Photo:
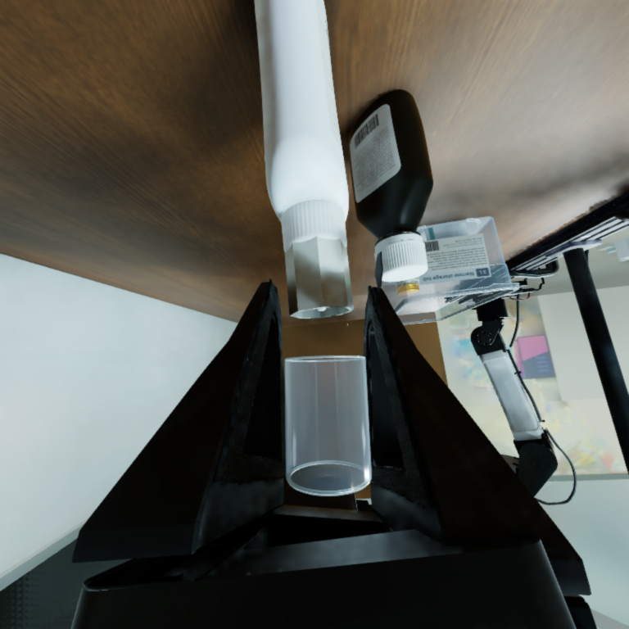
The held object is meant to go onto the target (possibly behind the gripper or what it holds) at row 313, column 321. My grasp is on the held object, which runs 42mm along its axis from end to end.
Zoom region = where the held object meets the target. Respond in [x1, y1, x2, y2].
[180, 250, 430, 500]
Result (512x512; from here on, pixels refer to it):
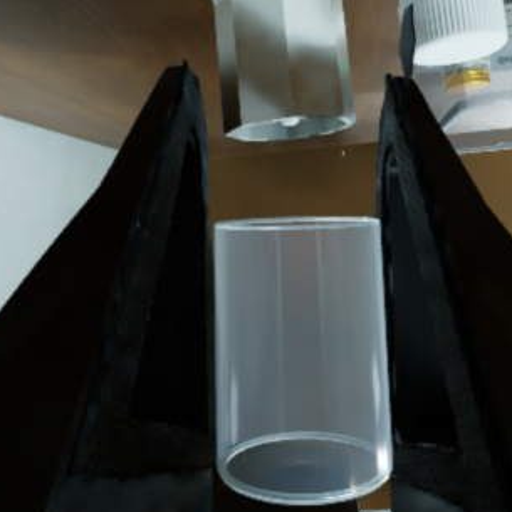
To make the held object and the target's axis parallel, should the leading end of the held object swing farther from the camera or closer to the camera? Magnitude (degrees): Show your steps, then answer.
If it were straight, the held object would be seen about 90° from end-on
It's seen about 87° from end-on
Its rear end leans 90 - 87 = 3° closer to the camera, so its leading end points farther from the camera
Answer: 3° closer
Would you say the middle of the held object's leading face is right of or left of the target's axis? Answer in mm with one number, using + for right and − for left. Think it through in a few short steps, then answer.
Leading end at (296, 221), target at (290, 129)
Gap along the axis ≈ 17.7 mm
Pushed straight on, it lands at (287, 129)
Its miss has a component of 3.0 px left
Scale that way ≈ 5.15 px/mm
Offset = 3.0 / 5.15 = 0.6 mm
Answer: -0.6
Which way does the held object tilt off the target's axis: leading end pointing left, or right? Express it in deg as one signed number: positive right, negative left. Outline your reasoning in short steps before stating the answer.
Leading end at (296, 221)
30 mm back along its center line: (302, 393)
If it were straight, that would be at (312, 390)
The difference has a component of 10.8 px left
At about 5.61 px/mm, that's 10.8 / 5.61 = 1.9 mm
Its rear end leans asin(1.9 / 30) = 4° that way, so its leading end points right
Answer: 4
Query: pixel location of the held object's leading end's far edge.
(296, 225)
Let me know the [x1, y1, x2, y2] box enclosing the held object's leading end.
[214, 216, 379, 226]
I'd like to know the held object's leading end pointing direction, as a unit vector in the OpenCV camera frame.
[-0.02, -0.98, 0.22]
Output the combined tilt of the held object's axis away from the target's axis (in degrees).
5
